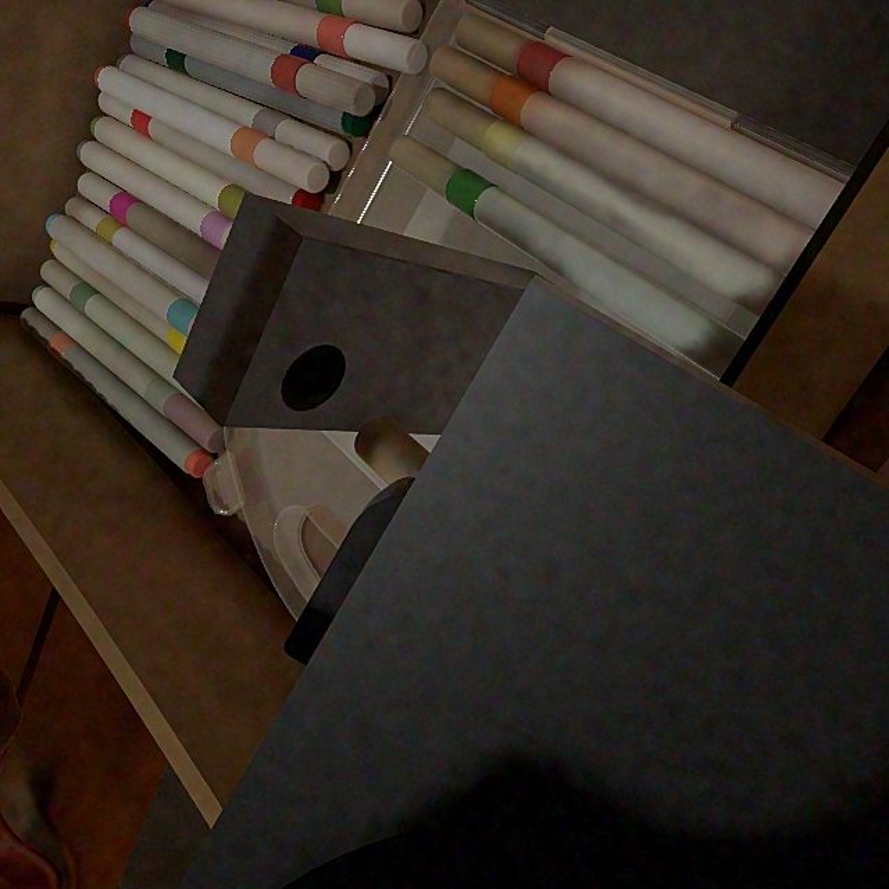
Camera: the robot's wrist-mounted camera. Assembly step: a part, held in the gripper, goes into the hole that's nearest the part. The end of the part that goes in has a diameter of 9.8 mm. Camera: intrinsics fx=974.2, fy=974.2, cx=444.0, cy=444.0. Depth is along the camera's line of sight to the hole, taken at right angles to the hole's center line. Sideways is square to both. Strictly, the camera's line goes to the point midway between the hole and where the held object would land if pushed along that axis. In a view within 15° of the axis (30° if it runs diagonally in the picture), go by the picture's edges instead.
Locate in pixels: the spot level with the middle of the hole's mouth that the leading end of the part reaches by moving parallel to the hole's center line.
[335, 401]

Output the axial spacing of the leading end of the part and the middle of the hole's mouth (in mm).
12.5 mm

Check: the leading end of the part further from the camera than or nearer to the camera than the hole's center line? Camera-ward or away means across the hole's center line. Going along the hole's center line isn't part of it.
Further

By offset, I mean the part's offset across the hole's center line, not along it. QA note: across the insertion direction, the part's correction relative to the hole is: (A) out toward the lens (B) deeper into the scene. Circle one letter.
A

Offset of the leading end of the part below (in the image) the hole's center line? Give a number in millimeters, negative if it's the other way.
0.6

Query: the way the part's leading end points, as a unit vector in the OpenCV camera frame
[-0.63, -0.54, 0.56]

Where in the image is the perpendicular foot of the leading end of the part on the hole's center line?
[351, 412]

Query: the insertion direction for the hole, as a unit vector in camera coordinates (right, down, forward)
[-0.64, -0.55, 0.54]

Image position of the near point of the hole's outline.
[294, 360]

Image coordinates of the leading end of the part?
[372, 435]

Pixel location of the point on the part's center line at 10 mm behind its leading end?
[403, 463]

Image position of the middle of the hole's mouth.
[314, 378]
